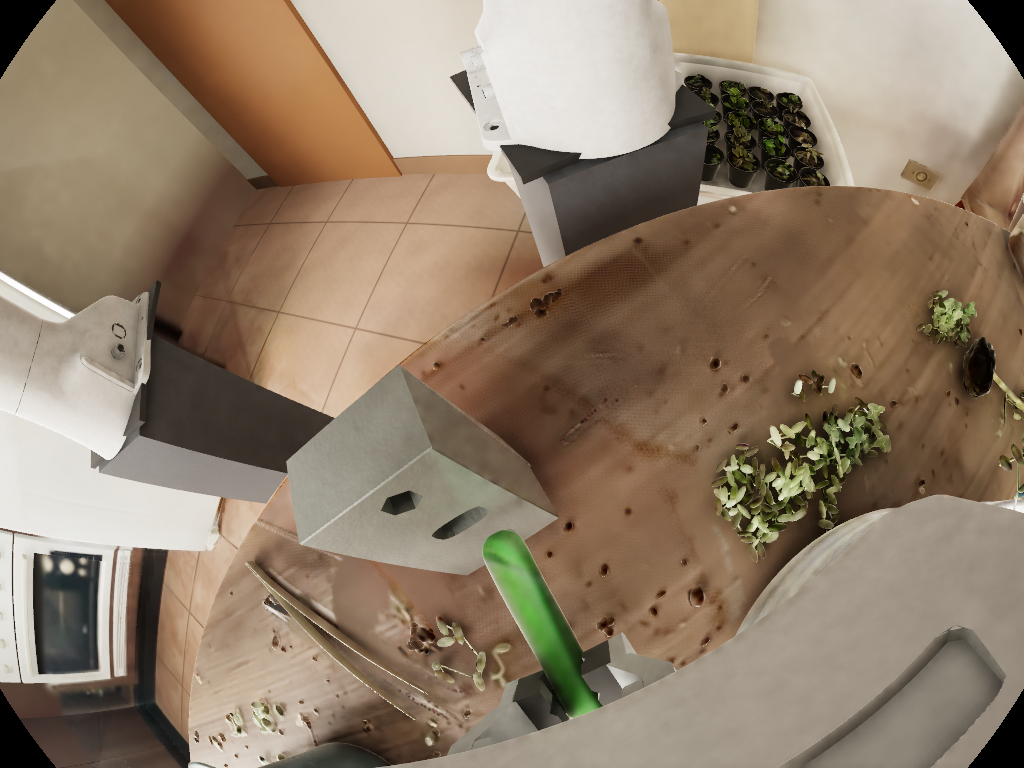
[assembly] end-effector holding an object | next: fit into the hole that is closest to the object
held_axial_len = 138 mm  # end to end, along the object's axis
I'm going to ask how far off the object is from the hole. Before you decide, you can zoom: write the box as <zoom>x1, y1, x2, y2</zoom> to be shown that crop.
<zoom>360, 470, 610, 720</zoom>
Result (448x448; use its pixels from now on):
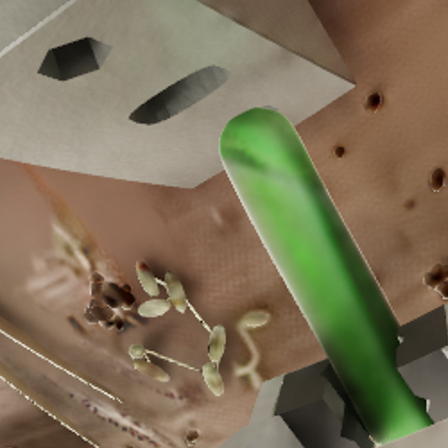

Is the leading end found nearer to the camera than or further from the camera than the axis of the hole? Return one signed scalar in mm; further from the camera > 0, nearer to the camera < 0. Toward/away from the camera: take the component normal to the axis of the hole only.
2.3

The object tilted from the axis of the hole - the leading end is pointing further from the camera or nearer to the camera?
nearer

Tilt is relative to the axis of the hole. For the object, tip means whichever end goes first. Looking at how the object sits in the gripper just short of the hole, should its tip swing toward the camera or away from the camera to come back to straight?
Its tip should swing 8° away from the camera.

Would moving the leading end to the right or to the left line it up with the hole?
left

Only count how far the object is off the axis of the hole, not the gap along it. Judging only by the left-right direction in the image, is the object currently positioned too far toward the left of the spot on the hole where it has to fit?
No

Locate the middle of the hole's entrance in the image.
[180, 96]

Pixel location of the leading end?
[243, 114]

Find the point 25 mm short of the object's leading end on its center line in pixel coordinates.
[301, 230]

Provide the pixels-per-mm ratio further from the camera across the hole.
2.1

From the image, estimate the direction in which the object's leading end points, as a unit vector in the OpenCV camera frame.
[-0.43, -0.76, 0.49]

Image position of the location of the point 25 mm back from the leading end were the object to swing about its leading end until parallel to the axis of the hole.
[301, 227]

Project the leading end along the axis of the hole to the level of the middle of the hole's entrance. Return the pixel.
[226, 80]

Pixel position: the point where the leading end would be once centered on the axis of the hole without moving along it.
[196, 131]
